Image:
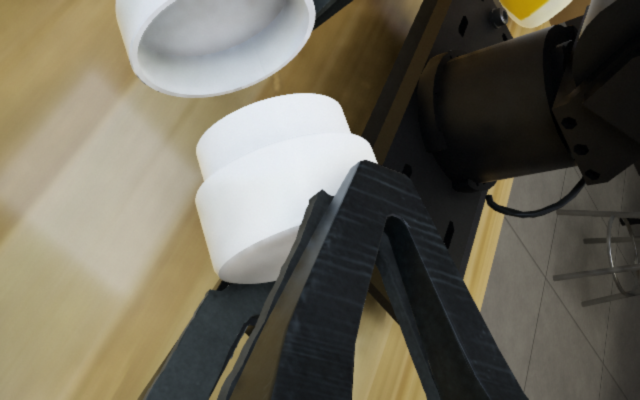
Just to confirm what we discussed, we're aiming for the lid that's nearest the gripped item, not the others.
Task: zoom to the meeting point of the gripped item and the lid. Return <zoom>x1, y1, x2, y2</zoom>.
<zoom>50, 0, 420, 370</zoom>
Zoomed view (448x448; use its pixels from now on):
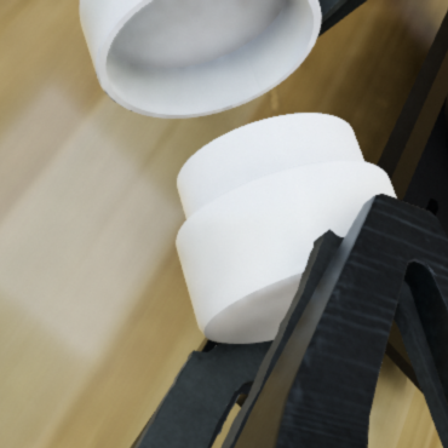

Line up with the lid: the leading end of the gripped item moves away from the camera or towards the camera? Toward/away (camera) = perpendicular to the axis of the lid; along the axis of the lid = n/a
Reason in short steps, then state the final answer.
Leading end at (267, 163), lid at (213, 51)
Gap along the axis ≈ 12.7 mm
Pushed straight in, it lands at (242, 97)
Its miss has a component of 53.1 px away from the camera
Scale that way ≈ 3.65 px/mm
Offset = 53.1 / 3.65 = 14.5 mm
So: towards

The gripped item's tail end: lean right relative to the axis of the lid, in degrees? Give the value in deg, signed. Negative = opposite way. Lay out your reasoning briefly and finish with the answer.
Leading end at (267, 163)
10 mm back along its center line: (285, 220)
If it were straight, that would be at (288, 219)
The difference has a component of 2.7 px left
At about 6.54 px/mm, that's 2.7 / 6.54 = 0.4 mm
Its tail end leans asin(0.4 / 10) = 2° that way, so its leading end points right
So: -2

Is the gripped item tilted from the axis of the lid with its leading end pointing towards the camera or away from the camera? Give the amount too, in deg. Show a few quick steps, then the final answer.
If it were straight, the gripped item would be seen about 64° from end-on
It's seen about 65° from end-on
Its tail end leans 65 - 64 = 1° away from the camera, so its leading end points towards the camera
So: towards, 1°

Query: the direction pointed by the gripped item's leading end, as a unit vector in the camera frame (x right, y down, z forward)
[-0.31, -0.90, 0.31]

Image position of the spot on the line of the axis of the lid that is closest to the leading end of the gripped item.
(240, 124)
